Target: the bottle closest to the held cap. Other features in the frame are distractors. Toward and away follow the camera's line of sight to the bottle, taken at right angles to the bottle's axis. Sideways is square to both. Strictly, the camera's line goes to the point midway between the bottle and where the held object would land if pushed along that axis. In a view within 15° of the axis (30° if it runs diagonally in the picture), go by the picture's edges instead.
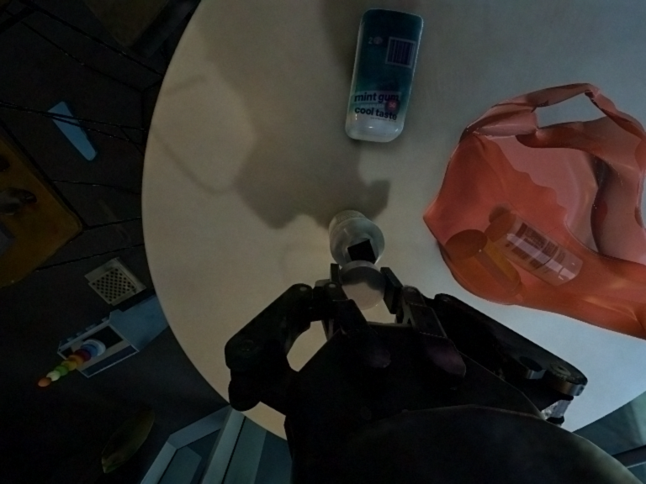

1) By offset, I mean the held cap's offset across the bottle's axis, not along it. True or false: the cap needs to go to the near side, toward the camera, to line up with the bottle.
True
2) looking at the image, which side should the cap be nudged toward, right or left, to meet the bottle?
right
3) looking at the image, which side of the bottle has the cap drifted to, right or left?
left
